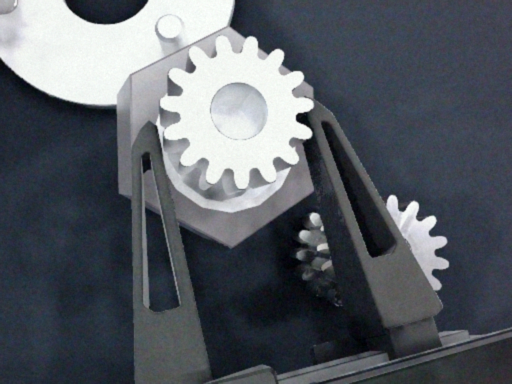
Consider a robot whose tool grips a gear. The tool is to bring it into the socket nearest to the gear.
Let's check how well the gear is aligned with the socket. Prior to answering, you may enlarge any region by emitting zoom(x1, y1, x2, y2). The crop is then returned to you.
zoom(40, 20, 310, 290)
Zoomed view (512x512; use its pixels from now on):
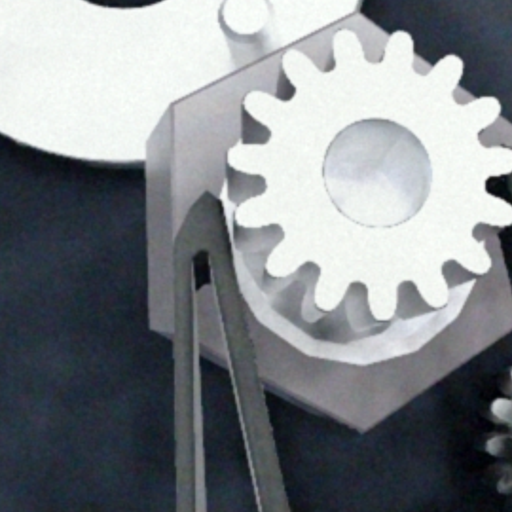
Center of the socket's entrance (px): (361, 223)
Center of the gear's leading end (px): (354, 206)
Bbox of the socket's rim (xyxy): [236, 97, 470, 346]
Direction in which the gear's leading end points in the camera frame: [-0.19, 0.05, 0.98]
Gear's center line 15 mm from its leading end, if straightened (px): (387, 196)
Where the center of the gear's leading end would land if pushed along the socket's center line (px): (328, 214)

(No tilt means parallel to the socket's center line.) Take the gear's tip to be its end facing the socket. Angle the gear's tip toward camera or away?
toward

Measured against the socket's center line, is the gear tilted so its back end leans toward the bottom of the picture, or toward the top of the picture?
Up

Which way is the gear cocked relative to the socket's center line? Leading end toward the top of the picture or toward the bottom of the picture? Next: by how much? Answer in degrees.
Down, 8 degrees

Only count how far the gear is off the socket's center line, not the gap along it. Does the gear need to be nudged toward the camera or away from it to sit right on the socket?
Away from it

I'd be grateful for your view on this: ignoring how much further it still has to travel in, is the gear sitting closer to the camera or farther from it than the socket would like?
closer
